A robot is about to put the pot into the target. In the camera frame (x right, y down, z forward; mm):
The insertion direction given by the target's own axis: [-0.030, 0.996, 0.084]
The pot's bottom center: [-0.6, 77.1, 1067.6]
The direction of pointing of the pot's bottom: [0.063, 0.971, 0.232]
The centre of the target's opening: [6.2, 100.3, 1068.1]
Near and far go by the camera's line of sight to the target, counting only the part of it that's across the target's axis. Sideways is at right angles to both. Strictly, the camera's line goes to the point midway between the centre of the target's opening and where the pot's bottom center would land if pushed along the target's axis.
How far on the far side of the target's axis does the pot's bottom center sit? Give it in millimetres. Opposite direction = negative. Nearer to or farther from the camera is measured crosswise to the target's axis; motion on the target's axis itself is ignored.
+1.3

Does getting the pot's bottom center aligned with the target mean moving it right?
yes

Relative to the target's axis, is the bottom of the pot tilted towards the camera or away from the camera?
away

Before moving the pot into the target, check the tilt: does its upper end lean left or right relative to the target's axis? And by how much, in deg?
left, 5 degrees
